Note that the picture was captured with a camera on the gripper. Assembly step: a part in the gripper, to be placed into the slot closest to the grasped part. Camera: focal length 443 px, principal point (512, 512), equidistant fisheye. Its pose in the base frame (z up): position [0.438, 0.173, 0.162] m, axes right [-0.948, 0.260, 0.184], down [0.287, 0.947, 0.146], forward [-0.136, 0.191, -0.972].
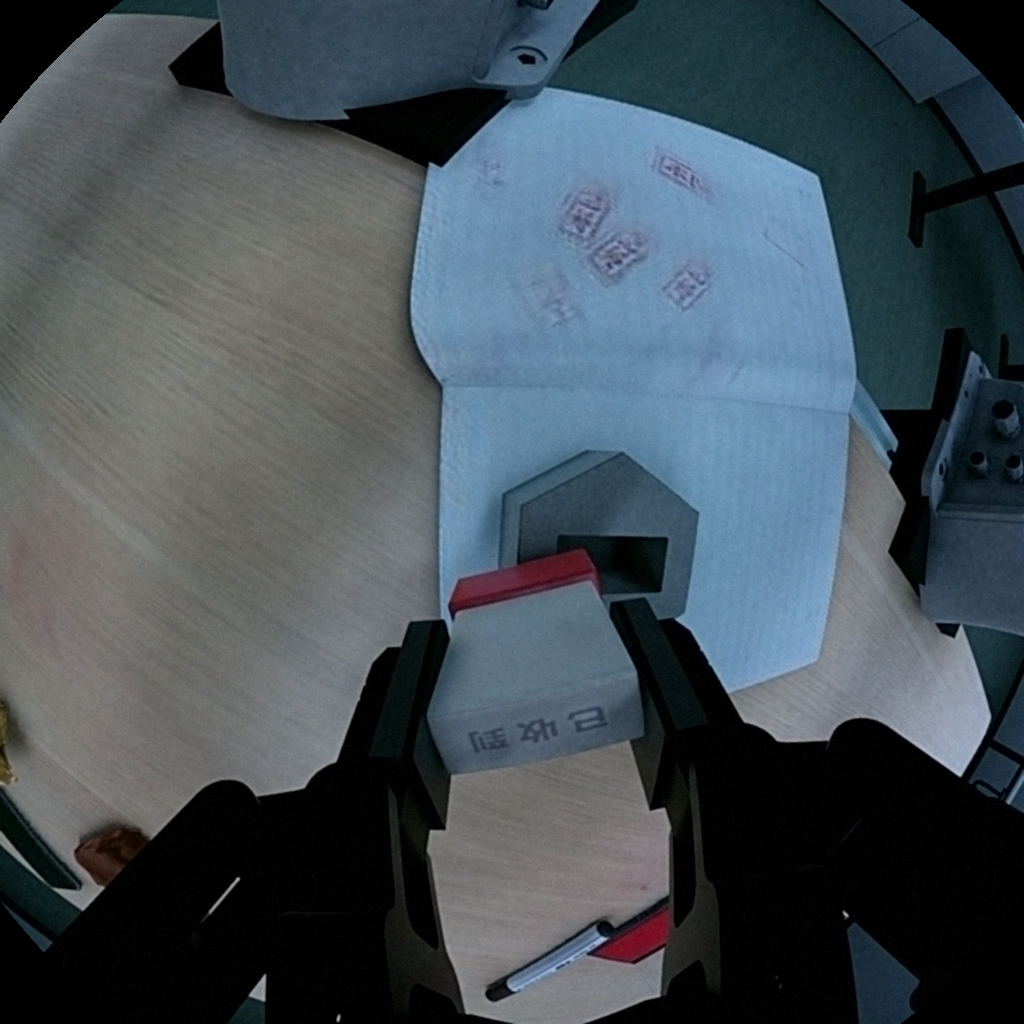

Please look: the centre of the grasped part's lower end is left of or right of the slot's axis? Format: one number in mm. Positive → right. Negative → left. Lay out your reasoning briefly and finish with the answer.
Leading end at (527, 592), slot at (613, 565)
Gap along the axis ≈ 5.1 mm
Pushed straight in, it lands at (523, 587)
Its miss has a component of 89.3 px left
Scale that way ≈ 3.08 px/mm
Offset = 89.3 / 3.08 = 29.0 mm
=> -29.0
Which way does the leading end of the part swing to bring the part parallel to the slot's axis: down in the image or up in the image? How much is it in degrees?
down, 1°
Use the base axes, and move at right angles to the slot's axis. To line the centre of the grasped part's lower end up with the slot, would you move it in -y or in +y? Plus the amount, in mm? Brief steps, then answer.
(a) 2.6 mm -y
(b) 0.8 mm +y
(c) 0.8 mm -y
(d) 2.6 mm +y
Move right ≈ 29.0 mm, along [-0.96, 0.26, 0.00]
Move down in the image ≈ -5.1 mm, along [0.26, 0.96, 0.00]
y: 29.0 × 0.26 + -5.1 × 0.96 = 2.6 mm
=> d
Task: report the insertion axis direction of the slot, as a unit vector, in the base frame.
[0.00, 0.00, -1.00]
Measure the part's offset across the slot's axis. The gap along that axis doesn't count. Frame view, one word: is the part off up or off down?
down
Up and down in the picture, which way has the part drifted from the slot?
Down
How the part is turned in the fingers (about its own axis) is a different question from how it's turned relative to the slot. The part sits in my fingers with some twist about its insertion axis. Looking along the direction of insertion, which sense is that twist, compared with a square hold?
Counterclockwise
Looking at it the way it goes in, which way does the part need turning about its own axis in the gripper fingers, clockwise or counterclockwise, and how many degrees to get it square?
8° clockwise
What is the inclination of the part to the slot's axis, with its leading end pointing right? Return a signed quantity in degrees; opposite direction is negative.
11
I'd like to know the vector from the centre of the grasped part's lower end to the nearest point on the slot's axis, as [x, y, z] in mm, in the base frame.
[-29.3, 2.8, 0.0]
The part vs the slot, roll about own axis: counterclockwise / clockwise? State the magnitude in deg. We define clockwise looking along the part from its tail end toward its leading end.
counterclockwise, 18°
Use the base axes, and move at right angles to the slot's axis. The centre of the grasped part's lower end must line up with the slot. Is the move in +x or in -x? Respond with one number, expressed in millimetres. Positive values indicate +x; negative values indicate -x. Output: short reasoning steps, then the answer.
Move right ≈ 29.0 mm, along [-0.96, 0.26, 0.00]
Move down in the image ≈ -5.1 mm, along [0.26, 0.96, 0.00]
x: 29.0 × -0.96 + -5.1 × 0.26 = -29.2 mm
=> -29.2
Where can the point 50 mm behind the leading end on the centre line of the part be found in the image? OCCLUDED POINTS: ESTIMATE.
(534, 683)
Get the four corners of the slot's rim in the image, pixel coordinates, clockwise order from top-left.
(557, 534), (668, 536), (661, 592), (552, 595)
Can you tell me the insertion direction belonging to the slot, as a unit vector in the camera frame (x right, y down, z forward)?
[-0.18, -0.15, 0.97]
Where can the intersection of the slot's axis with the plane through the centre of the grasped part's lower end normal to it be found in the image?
(619, 569)
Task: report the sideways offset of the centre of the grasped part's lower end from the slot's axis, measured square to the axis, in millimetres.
29.4 mm
